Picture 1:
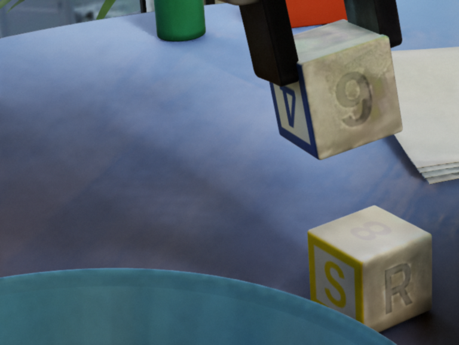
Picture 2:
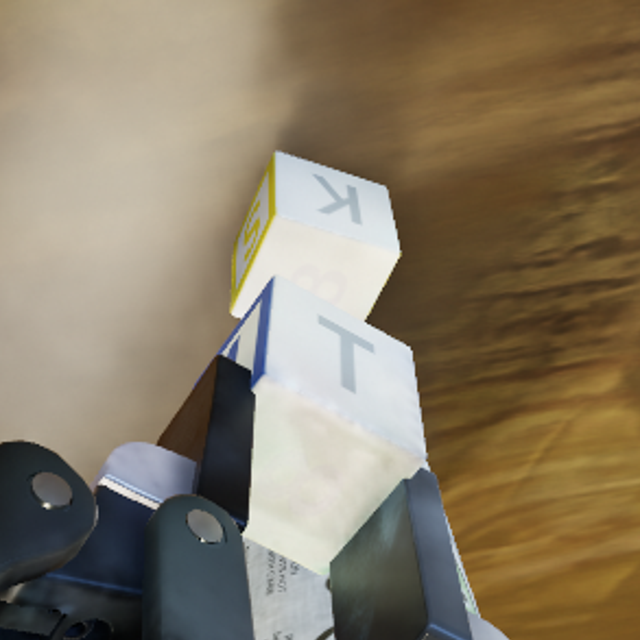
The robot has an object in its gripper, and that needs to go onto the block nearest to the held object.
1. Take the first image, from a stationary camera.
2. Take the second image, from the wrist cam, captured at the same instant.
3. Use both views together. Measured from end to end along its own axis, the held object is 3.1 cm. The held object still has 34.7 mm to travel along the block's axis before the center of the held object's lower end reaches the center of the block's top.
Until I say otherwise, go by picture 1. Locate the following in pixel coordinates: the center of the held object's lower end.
(340, 134)
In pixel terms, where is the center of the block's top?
(368, 231)
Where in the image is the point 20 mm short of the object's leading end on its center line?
(330, 74)
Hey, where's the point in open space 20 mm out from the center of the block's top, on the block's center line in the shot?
(367, 175)
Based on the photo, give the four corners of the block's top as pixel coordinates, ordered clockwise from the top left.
(305, 229), (374, 203), (433, 233), (362, 262)
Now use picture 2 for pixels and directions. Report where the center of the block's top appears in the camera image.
(314, 285)
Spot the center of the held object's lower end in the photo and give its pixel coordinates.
(301, 366)
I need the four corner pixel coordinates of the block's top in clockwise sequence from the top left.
(275, 212), (403, 253), (349, 352), (228, 317)
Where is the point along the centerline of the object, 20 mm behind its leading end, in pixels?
(299, 435)
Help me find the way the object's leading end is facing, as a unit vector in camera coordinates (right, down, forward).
[0.05, -0.40, 0.92]
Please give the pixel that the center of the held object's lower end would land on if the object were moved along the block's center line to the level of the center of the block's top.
(295, 259)
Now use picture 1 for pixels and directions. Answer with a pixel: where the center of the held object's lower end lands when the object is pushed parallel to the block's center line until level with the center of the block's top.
(343, 232)
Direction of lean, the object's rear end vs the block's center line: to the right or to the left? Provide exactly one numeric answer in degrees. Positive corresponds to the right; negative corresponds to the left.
-7
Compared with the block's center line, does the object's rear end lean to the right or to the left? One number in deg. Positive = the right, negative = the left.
-7
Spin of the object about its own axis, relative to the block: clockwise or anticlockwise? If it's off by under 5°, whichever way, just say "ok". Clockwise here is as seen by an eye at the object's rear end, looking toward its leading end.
Clockwise
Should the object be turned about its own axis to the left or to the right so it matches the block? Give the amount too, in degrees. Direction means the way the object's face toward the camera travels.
10° right
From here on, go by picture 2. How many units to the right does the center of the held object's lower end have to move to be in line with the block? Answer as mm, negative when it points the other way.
4
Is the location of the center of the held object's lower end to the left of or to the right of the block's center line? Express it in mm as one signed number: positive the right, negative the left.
-4
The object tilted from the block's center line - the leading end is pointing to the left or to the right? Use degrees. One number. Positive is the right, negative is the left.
3
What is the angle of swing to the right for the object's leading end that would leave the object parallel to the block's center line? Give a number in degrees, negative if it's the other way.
-3
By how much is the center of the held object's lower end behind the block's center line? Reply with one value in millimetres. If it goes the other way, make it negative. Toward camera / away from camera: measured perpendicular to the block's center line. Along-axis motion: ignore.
-7
